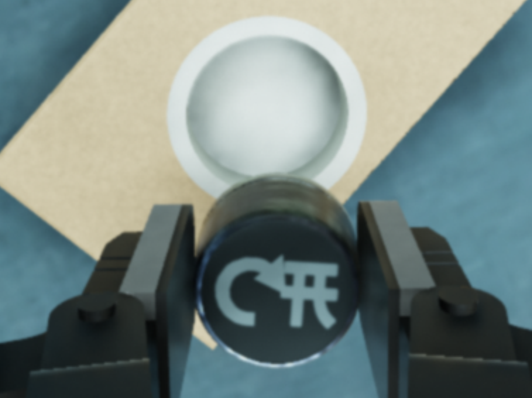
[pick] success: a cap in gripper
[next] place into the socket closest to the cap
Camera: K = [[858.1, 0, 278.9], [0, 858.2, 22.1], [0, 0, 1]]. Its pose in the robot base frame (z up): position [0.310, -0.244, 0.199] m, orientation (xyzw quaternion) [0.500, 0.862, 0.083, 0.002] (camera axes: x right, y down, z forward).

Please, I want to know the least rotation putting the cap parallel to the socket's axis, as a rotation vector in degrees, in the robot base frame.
[-4, -2, 0]

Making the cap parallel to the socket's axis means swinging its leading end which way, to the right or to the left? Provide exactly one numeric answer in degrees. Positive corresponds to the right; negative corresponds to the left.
-4.5

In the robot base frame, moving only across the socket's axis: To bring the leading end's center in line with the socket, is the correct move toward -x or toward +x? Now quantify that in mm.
-x, 17.6 mm

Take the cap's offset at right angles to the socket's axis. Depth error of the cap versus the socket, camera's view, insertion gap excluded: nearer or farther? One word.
farther

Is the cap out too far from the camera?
Yes

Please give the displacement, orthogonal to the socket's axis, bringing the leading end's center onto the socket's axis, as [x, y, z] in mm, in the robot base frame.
[-17.6, -10.5, 0.0]
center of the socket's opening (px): [267, 115]
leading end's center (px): [277, 248]
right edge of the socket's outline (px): [347, 97]
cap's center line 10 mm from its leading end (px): [276, 270]
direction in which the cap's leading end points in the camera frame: [0.00, -0.15, 0.99]
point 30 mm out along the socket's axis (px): [278, 156]
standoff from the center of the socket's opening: 22.8 mm
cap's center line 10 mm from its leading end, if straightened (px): [281, 270]
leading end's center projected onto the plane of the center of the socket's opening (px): [269, 205]
